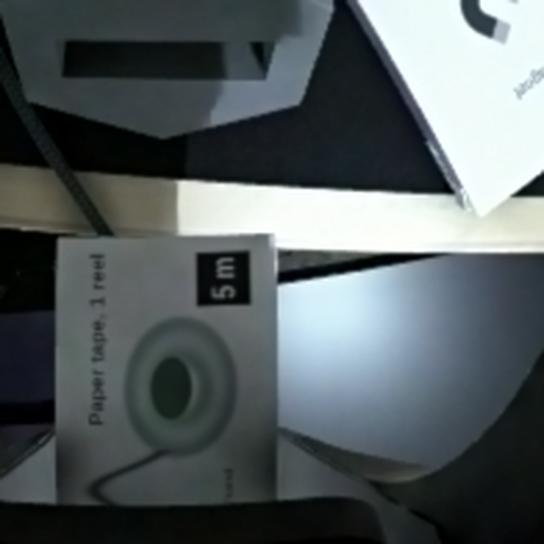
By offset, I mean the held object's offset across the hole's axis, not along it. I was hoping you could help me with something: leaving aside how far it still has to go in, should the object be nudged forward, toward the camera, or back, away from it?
forward
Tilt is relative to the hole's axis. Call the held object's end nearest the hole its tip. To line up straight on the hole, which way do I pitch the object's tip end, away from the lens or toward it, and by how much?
Away from the lens, 13°
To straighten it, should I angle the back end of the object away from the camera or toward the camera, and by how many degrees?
Toward the camera, 13 degrees
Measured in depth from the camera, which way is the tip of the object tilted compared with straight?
Toward the camera
